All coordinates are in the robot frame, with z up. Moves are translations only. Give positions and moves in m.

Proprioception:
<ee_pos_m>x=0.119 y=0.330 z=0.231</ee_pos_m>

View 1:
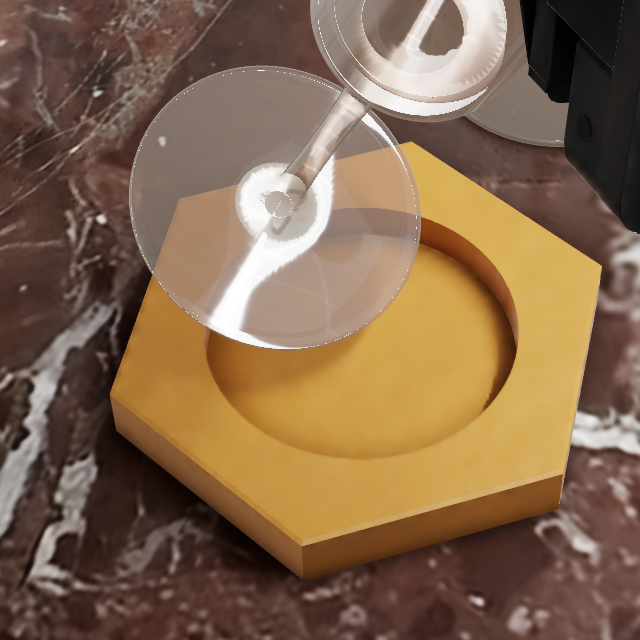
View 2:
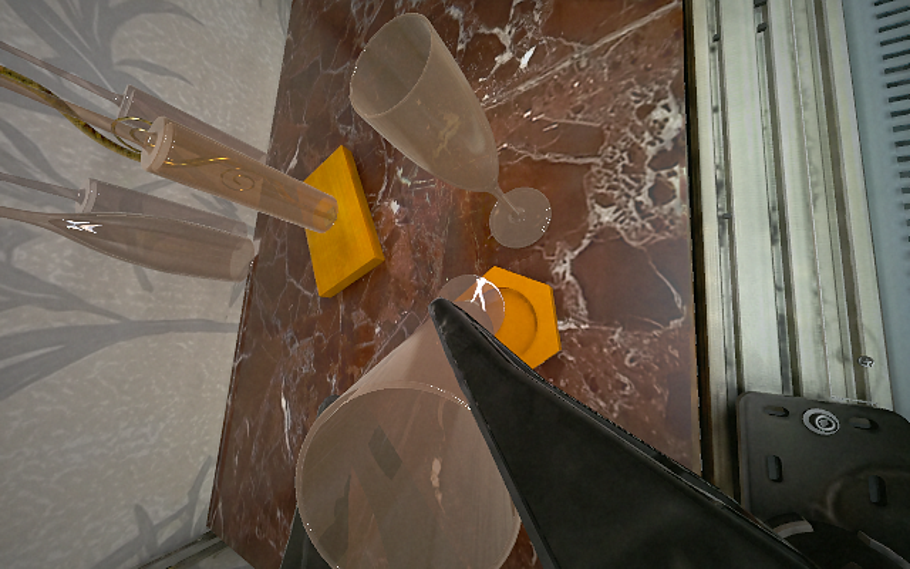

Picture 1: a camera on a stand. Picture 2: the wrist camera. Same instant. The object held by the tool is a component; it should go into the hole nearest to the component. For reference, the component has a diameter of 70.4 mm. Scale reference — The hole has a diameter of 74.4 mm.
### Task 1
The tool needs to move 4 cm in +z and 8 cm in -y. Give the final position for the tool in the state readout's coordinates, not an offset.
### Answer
x=0.119 y=0.250 z=0.271
